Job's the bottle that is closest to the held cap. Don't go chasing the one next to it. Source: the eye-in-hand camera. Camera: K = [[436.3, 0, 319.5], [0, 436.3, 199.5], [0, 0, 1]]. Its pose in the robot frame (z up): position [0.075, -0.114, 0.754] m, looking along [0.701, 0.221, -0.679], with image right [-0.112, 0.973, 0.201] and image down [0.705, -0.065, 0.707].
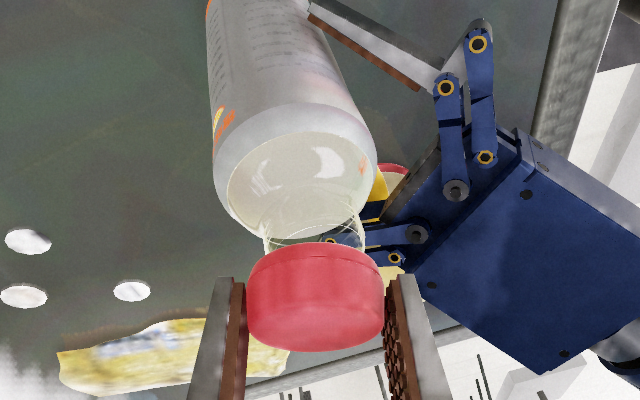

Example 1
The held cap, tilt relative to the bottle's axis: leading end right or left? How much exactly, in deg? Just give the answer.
Right, 10°
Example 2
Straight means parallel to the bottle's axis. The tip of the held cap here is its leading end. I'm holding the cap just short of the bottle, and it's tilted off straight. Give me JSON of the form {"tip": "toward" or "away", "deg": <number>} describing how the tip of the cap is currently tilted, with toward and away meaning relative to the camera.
{"tip": "toward", "deg": 6}
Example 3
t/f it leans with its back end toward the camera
false
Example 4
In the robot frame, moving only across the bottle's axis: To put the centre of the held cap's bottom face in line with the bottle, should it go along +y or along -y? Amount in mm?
+y, 2.1 mm
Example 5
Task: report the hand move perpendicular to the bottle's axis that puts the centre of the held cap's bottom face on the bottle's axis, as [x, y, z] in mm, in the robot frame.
[-0.4, 2.1, 0.0]
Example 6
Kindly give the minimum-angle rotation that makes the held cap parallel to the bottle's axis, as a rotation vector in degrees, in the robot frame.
[-9, -8, 0]
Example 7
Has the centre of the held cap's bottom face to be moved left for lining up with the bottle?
No
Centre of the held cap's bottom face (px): (314, 272)
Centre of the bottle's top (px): (318, 256)
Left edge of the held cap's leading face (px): (252, 277)
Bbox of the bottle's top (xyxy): [270, 223, 364, 284]
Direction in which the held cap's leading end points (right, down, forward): [-0.03, -0.80, 0.60]
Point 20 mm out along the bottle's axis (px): (332, 314)
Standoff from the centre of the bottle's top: 5.6 mm
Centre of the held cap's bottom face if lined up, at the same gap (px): (321, 271)
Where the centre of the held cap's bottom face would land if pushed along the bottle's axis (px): (311, 257)
